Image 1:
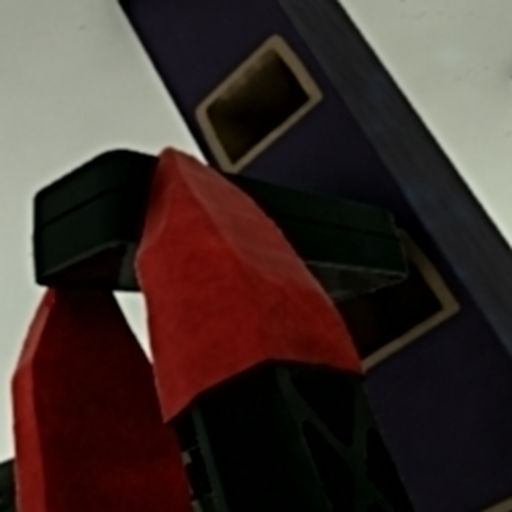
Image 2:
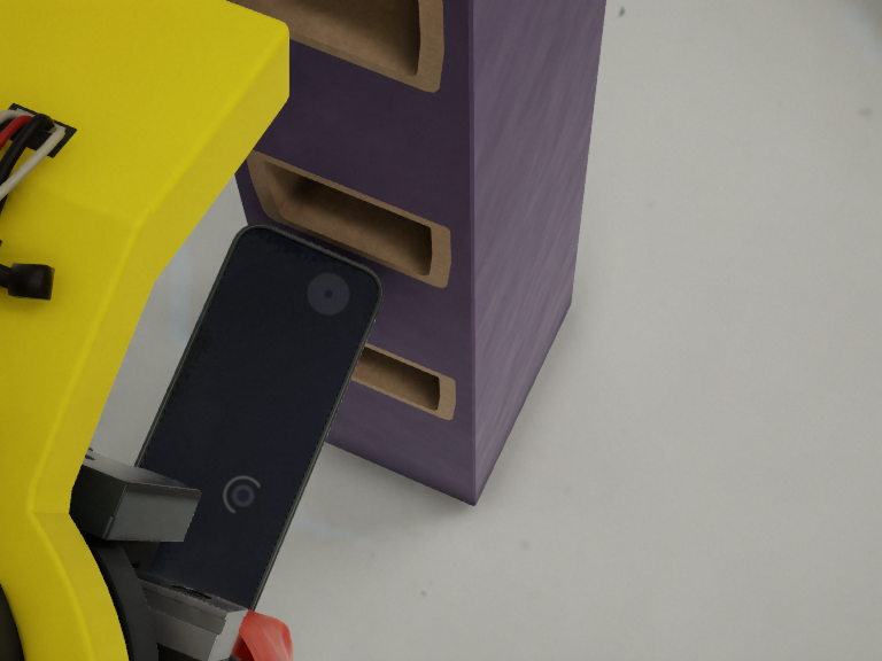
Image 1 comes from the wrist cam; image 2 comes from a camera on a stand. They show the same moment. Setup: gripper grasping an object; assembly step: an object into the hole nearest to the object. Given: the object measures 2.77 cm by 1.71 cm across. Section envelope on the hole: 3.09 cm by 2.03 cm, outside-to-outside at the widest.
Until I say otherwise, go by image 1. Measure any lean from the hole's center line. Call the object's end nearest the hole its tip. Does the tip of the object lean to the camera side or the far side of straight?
It leans to the camera side, by 6.5°.
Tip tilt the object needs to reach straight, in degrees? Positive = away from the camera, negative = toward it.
+6.5°
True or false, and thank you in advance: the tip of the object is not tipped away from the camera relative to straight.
True
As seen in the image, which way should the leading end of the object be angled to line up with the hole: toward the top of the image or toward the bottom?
top
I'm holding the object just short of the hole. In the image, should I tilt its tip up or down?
Up
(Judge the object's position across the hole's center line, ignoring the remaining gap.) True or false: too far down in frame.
False
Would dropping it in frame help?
Yes
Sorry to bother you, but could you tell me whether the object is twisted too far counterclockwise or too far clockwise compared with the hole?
Clockwise
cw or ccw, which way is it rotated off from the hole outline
cw
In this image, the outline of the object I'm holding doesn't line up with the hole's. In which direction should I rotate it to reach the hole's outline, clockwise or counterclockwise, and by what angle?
Counterclockwise, 16.1°.
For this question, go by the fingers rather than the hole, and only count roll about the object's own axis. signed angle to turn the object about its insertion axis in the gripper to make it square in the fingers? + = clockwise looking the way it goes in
-17.2°
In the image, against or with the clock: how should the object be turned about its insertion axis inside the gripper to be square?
against the clock
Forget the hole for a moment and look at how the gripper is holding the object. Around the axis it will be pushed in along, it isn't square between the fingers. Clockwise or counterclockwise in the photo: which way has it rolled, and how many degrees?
clockwise, 17.2 degrees
